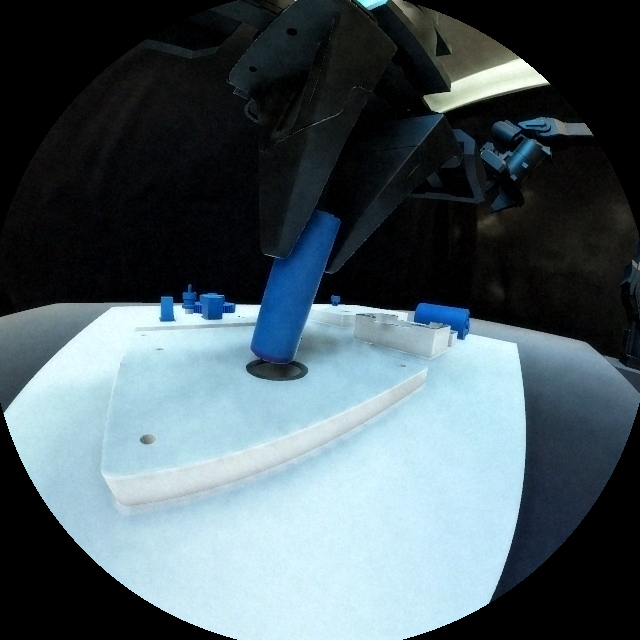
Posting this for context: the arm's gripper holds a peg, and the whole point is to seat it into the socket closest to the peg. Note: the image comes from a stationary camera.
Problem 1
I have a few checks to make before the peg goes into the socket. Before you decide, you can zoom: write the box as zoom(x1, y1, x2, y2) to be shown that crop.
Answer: zoom(220, 190, 440, 410)
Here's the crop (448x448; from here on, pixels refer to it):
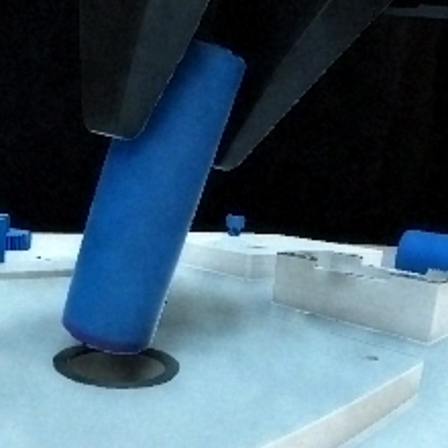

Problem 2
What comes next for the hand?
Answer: Tilt the peg's tail end 13° to the left and 9° away from the viewer, pivoting on its leading end. Shift the peg 2.1 mm to the right and 1.9 mm toward the viewer. Then guide it straight in.

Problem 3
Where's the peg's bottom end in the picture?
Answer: (106, 331)

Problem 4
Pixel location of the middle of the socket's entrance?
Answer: (117, 362)

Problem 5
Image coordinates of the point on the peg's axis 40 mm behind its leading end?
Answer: (179, 101)

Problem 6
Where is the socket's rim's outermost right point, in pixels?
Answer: (166, 364)

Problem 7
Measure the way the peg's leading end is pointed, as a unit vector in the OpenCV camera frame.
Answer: [-0.32, 0.92, 0.24]

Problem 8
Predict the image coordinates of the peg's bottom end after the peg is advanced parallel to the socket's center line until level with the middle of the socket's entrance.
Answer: (105, 358)
